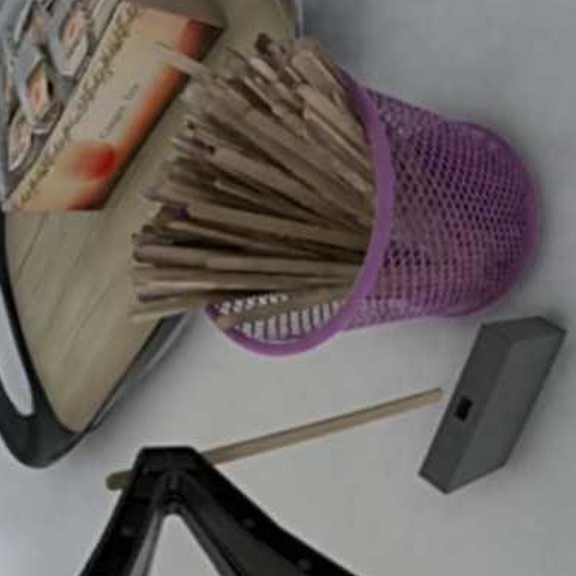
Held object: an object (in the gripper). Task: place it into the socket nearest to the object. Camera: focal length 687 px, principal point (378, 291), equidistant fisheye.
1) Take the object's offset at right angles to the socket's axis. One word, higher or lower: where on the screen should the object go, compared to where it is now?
lower

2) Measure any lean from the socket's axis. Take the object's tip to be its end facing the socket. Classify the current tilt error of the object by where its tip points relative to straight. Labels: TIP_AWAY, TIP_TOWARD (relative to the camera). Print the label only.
TIP_TOWARD

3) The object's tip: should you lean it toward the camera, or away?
away

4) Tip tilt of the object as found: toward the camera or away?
As found, the tip is tilted 12° toward the camera.
